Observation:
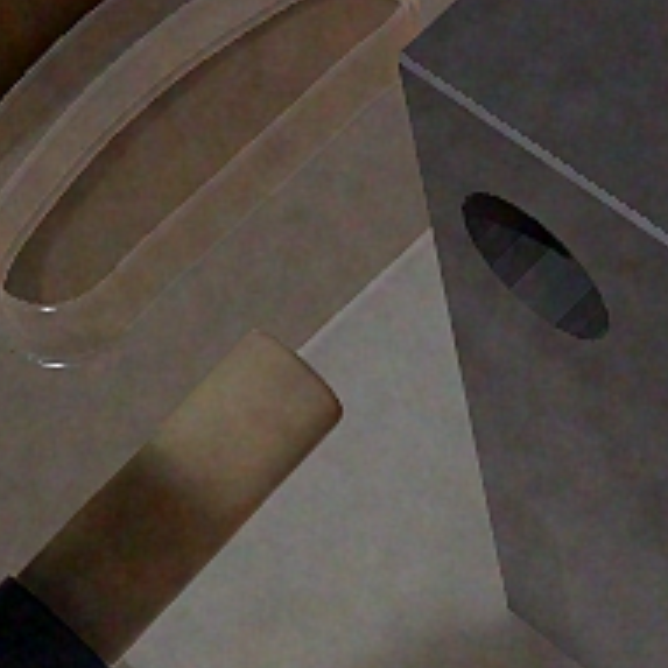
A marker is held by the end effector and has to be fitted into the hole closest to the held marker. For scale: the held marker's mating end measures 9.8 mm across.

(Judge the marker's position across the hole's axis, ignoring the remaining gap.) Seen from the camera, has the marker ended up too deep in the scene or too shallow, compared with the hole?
Too deep
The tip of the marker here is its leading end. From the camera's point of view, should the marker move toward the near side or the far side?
Toward the near side.
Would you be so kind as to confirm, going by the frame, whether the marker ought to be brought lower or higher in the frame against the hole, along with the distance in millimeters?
Lower, 6.8 mm
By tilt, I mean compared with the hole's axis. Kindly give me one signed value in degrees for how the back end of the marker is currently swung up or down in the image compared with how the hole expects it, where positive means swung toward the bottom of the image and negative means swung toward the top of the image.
+3°
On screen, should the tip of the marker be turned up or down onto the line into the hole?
down
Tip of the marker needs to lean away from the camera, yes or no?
Yes
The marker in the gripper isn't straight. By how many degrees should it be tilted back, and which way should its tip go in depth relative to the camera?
7°, tip away from the camera
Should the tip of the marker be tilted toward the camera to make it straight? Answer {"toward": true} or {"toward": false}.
{"toward": false}
